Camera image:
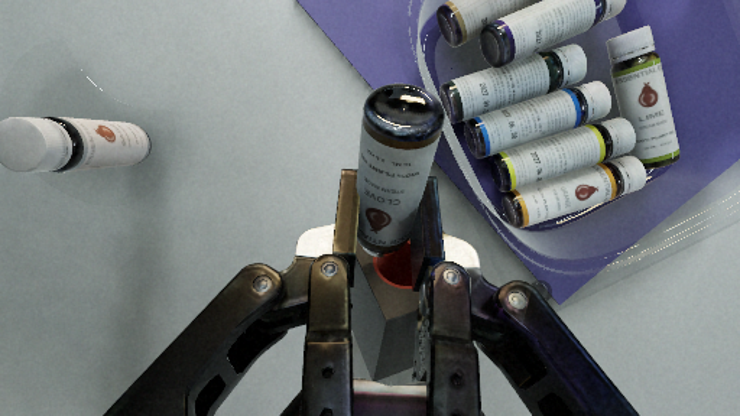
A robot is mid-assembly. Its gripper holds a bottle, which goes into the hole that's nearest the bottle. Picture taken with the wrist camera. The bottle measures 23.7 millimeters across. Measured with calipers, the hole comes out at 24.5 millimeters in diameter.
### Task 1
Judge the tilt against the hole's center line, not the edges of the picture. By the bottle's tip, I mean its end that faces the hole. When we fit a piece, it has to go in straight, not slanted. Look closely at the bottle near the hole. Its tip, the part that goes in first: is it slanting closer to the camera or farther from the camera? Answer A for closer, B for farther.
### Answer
B

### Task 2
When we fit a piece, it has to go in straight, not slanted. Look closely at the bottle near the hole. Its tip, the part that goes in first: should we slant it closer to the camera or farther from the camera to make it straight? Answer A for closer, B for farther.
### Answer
A

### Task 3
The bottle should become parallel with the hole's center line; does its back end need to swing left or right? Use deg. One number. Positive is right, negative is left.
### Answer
-1

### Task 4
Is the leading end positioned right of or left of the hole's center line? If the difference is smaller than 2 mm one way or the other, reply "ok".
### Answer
left

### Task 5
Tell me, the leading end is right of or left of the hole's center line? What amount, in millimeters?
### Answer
left, 11.9 mm
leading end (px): [379, 241]
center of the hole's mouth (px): [403, 263]
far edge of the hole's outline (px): [406, 242]
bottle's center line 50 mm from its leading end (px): [395, 155]
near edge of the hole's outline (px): [400, 285]
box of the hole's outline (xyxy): [376, 242, 431, 285]
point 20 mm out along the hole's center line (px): [410, 233]
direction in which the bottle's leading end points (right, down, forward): [-0.08, 0.61, 0.78]
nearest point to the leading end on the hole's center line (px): [408, 242]
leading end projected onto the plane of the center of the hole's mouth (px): [376, 261]
